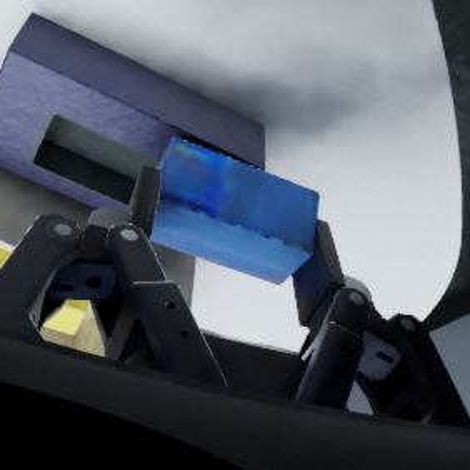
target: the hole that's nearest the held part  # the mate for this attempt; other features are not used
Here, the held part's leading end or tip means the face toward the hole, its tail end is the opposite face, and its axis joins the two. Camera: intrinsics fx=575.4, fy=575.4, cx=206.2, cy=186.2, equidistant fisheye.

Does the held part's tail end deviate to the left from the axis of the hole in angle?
Yes

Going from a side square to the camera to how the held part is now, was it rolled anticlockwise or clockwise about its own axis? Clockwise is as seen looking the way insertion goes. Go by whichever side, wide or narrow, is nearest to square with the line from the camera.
Clockwise

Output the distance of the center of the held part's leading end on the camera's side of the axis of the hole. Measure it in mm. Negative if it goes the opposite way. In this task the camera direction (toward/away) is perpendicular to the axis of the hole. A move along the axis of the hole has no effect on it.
9.9

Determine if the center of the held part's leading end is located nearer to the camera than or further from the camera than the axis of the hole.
Nearer

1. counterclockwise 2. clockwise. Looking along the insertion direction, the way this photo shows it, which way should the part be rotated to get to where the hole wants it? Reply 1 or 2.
2

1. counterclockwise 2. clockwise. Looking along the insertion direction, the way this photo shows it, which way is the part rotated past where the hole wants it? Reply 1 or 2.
1

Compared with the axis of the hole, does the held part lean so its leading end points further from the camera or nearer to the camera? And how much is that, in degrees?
Nearer, 9 degrees

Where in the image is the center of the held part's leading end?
(235, 184)

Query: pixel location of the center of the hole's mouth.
(110, 169)

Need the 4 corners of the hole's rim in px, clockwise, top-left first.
(54, 113), (193, 177), (160, 219), (31, 162)

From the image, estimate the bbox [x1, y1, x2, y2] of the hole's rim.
[31, 113, 193, 219]

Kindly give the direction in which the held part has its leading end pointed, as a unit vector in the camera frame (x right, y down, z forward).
[0.19, -0.78, 0.60]

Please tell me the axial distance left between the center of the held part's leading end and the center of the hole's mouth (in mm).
8.0 mm

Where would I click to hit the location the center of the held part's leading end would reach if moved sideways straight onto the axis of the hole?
(106, 183)

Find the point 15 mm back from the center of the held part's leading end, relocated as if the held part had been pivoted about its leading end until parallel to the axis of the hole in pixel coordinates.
(234, 213)

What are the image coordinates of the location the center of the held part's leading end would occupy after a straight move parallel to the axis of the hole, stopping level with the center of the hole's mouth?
(235, 170)
